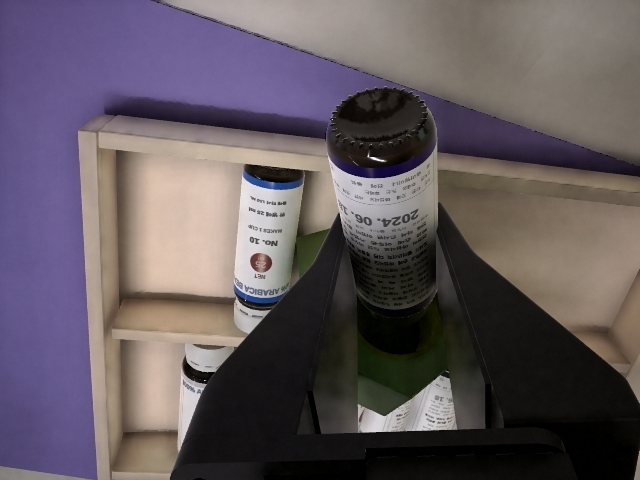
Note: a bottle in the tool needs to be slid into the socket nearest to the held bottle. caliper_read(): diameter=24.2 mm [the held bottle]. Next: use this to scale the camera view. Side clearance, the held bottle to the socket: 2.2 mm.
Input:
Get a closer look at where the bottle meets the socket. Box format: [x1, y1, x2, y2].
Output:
[280, 40, 640, 400]
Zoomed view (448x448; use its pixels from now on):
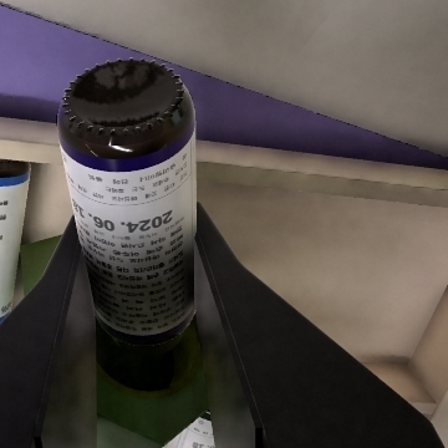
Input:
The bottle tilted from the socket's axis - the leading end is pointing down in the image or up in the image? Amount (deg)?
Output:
13° down
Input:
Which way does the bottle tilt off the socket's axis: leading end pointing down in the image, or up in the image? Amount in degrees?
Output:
13° down
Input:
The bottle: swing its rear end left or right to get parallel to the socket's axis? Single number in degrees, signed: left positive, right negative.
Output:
-19
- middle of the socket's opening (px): (143, 335)
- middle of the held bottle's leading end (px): (147, 324)
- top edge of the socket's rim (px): (139, 284)
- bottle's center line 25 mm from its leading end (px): (140, 260)
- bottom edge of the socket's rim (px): (146, 391)
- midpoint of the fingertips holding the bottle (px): (143, 230)
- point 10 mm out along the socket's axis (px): (155, 321)
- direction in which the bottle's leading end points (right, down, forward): [0.16, 0.64, 0.75]
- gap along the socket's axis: 6.5 mm
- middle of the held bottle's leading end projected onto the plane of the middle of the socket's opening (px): (139, 334)
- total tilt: 23°
